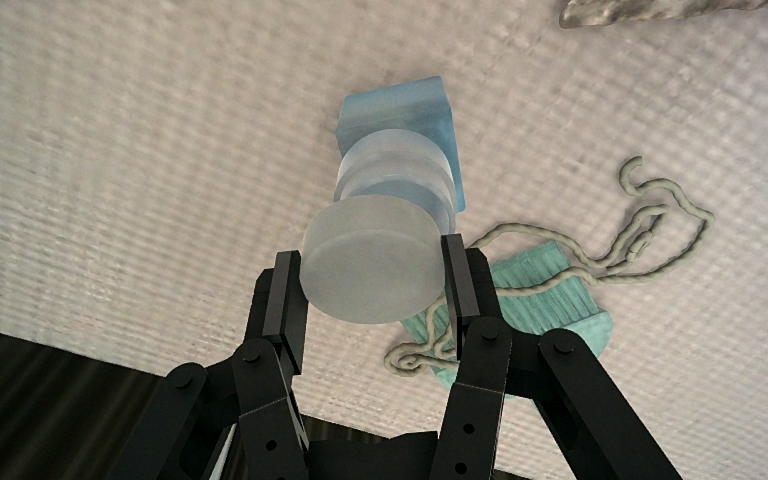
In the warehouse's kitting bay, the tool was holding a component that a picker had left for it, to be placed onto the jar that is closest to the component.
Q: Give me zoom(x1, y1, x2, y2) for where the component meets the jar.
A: zoom(230, 90, 550, 410)
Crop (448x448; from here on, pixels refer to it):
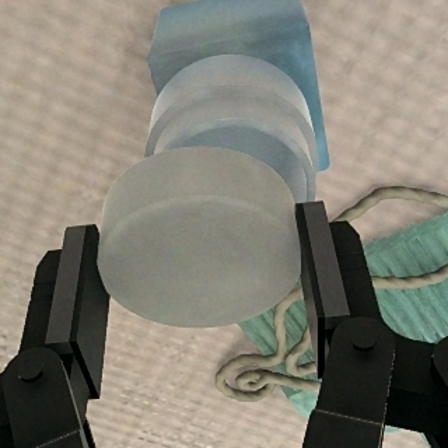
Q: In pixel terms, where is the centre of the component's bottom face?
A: (199, 217)
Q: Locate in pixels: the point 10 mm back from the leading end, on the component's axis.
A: (199, 245)
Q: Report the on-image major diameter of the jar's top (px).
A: 168 px
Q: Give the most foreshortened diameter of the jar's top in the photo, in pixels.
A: 141 px
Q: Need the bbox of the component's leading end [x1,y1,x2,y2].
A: [102, 144, 294, 277]
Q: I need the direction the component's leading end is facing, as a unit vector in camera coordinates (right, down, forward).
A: [-0.03, -0.72, 0.70]
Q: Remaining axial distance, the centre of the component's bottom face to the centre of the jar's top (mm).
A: 7 mm
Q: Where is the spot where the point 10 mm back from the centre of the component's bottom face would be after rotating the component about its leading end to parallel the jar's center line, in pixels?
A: (198, 239)
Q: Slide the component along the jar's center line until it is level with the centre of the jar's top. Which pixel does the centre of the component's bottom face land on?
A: (199, 203)
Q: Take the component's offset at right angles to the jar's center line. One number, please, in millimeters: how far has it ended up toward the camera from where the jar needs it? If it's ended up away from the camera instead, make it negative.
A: -3 mm
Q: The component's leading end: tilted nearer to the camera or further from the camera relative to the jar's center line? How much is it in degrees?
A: nearer, 13°
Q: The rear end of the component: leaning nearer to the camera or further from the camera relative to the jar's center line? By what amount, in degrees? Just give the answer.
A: further, 13°
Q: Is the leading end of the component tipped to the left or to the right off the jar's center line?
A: left
